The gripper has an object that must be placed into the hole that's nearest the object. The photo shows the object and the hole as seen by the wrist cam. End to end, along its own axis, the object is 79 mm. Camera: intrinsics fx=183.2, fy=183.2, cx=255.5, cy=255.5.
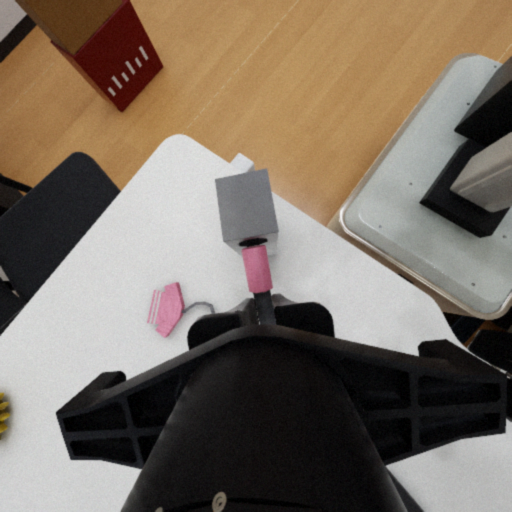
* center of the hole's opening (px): (252, 242)
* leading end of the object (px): (253, 246)
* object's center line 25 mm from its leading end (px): (259, 277)
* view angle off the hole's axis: 76.5 degrees
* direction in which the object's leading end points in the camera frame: [-0.18, -0.98, -0.12]
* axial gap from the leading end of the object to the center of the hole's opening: 4.5 mm
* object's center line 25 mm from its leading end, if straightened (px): (258, 278)
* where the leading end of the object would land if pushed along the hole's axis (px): (252, 241)

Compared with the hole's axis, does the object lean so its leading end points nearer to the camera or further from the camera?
nearer

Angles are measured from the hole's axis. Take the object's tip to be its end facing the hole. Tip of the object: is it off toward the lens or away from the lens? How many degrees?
Toward the lens, 16.4°

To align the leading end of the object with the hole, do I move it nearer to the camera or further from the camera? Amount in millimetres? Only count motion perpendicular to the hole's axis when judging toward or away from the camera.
Hard to tell from this view: somewhere between 2.0 mm nearer and 13.0 mm further. I'd look again from closer, or from another side.
